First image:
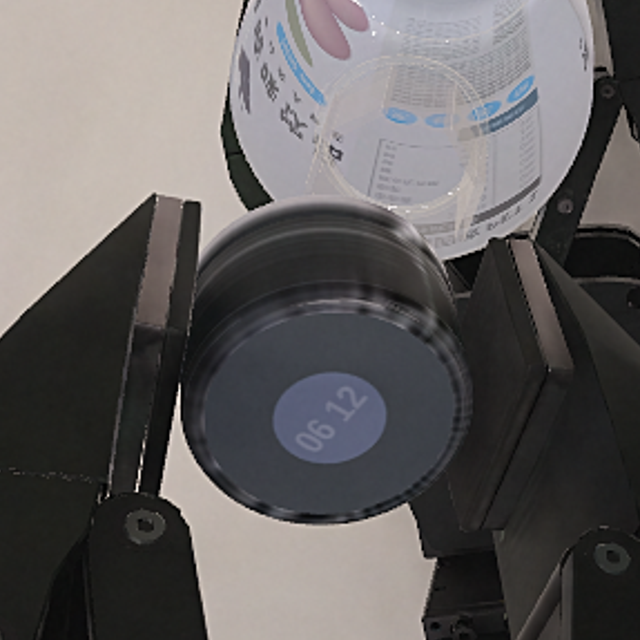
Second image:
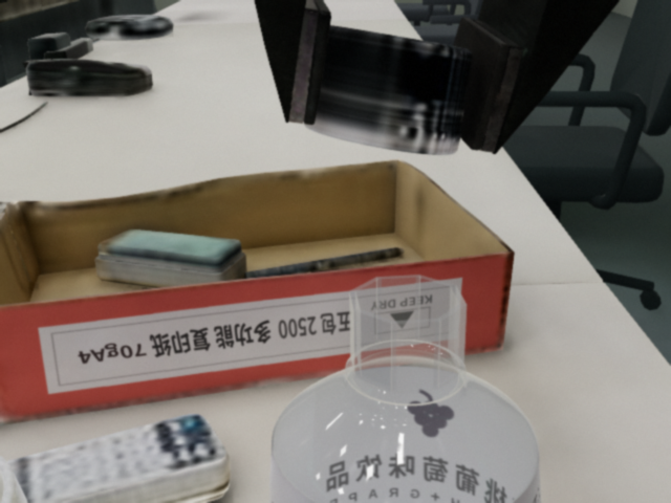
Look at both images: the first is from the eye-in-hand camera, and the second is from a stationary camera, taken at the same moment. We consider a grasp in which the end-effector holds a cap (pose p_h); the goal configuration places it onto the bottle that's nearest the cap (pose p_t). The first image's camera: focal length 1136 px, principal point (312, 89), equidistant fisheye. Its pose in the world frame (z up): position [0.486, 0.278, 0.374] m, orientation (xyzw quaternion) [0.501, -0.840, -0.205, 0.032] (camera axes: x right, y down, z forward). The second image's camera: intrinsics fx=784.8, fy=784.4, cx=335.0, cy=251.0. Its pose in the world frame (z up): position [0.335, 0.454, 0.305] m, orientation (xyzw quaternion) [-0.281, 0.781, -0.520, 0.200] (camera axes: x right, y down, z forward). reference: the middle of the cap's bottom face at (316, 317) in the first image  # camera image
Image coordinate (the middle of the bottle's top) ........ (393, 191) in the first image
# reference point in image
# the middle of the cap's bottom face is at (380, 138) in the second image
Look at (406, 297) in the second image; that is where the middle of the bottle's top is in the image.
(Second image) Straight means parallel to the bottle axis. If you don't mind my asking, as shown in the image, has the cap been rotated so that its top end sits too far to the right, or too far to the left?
Its top end sits 10.3° too far to the right.
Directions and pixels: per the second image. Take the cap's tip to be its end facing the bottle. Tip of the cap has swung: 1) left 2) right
1
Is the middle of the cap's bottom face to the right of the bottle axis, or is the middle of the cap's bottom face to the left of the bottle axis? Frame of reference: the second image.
Left
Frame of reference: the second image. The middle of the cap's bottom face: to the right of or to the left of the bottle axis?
Left
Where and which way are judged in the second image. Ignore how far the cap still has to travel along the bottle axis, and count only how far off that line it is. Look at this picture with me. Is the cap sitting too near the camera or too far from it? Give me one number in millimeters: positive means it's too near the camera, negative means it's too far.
+0.8 mm
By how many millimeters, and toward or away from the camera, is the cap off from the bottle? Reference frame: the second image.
0.8 mm toward the camera.
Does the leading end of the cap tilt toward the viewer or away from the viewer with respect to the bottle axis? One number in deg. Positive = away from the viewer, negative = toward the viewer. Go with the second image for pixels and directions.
-7.8
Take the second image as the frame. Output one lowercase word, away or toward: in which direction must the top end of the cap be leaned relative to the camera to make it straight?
toward
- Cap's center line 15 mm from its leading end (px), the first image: (326, 391)
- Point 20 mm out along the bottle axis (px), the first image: (379, 262)
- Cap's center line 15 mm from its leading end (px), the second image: (394, 64)
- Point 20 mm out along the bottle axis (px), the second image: (408, 211)
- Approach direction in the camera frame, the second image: [0.02, 0.93, 0.38]
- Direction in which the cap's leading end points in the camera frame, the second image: [-0.17, 0.95, 0.26]
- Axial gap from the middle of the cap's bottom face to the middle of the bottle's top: 36.1 mm
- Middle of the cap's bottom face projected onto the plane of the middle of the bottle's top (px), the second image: (380, 298)
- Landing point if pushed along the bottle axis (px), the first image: (353, 178)
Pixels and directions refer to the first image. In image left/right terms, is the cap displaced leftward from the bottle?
Yes
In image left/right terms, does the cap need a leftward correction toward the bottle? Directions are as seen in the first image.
No
